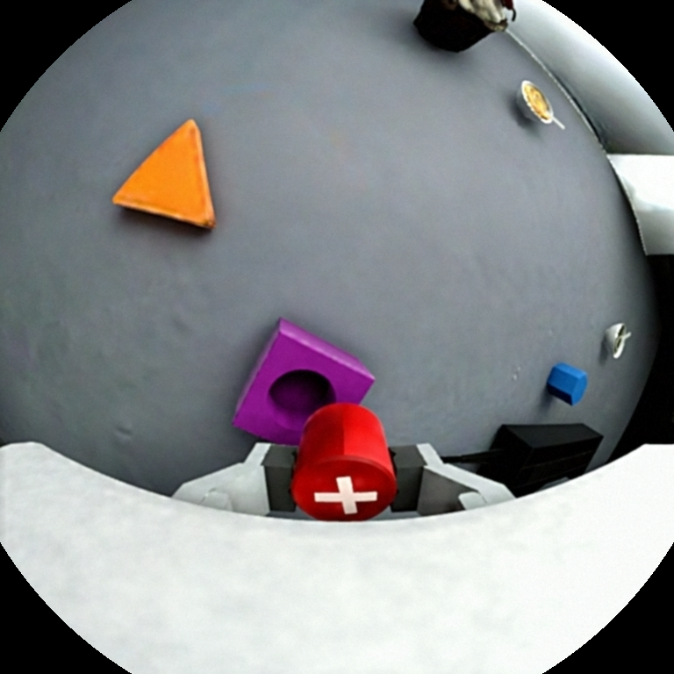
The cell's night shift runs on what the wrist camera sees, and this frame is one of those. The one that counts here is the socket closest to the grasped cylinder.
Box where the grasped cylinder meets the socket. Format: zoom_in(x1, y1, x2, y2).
zoom_in(230, 310, 460, 540)
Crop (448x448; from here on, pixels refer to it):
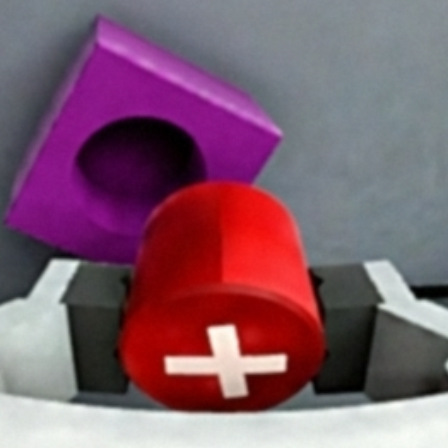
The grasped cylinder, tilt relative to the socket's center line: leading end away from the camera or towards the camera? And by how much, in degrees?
Away, 3°
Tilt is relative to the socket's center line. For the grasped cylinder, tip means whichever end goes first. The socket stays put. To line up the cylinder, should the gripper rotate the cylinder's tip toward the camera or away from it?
Rotate the tip 3° toward the camera.
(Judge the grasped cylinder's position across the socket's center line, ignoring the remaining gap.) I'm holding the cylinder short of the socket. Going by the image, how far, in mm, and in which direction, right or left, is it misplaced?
12.4 mm, right
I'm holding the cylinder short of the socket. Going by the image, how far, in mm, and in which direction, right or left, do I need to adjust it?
12.4 mm, left
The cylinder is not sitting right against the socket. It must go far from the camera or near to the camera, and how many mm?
Near to the camera, by 6.3 mm.
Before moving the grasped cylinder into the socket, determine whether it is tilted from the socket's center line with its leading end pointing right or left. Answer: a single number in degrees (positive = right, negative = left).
+12
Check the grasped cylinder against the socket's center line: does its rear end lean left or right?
Left
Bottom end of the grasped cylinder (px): [220, 247]
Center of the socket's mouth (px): [139, 179]
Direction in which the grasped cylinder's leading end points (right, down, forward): [0.01, -0.25, 0.97]
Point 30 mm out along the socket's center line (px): [154, 256]
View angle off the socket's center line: 29°
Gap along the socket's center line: 24.7 mm
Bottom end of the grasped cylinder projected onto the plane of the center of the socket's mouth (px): [197, 188]
